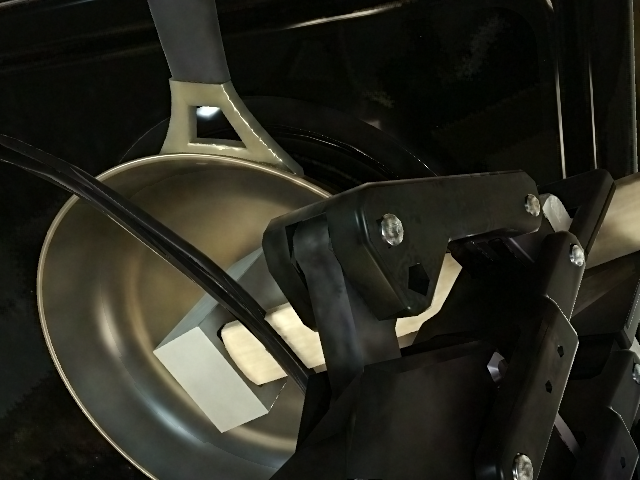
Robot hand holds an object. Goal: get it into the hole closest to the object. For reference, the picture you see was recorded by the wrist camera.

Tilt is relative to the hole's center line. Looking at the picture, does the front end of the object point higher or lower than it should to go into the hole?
higher
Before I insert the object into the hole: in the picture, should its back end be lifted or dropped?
Lifted
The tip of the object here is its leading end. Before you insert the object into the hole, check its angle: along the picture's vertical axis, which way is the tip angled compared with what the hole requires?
Up
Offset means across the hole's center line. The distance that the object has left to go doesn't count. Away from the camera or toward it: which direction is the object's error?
Toward the camera.
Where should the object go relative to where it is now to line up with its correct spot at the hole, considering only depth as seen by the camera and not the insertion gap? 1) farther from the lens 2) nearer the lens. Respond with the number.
1
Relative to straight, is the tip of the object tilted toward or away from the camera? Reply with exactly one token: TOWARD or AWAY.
TOWARD
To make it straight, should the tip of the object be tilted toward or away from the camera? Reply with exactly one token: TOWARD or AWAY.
AWAY
